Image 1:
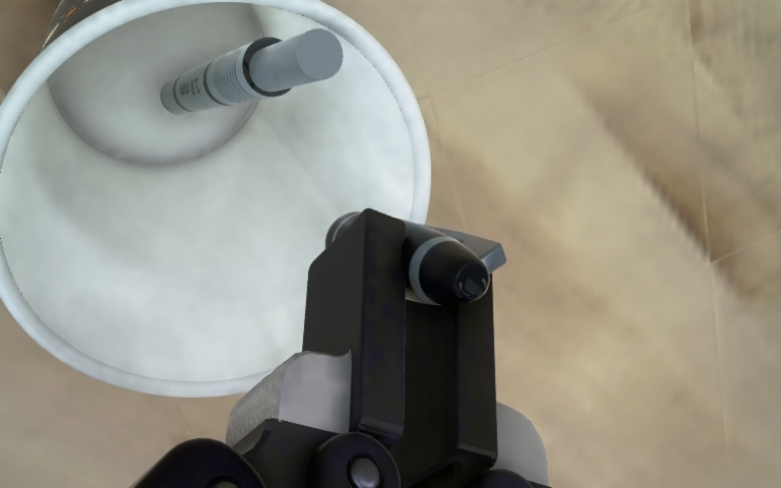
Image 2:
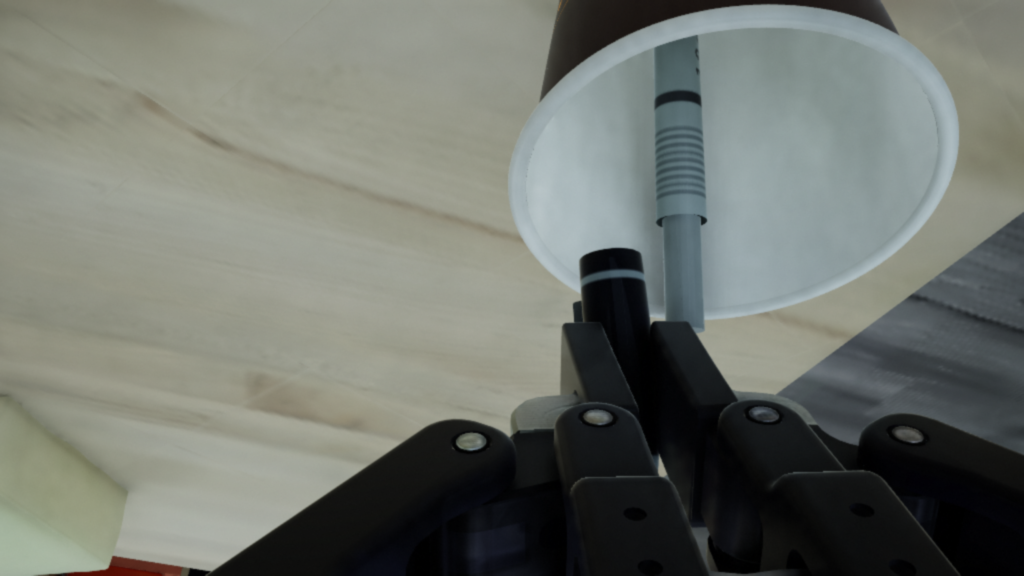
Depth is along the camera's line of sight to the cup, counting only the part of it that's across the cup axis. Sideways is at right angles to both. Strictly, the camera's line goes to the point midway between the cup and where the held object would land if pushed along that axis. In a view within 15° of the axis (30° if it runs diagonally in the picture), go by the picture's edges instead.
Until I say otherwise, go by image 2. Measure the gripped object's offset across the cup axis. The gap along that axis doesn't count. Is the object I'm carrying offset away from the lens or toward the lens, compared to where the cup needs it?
It's offset away from the lens.
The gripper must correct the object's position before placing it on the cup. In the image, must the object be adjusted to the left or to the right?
To the right
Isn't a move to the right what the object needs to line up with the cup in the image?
Yes
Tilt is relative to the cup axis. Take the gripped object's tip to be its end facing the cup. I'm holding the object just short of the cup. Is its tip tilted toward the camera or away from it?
Toward the camera.
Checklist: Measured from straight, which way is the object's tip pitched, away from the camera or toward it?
The tip is pitched 21° toward the camera.
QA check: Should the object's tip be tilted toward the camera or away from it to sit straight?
The tip should be tilted 21° away from the camera.
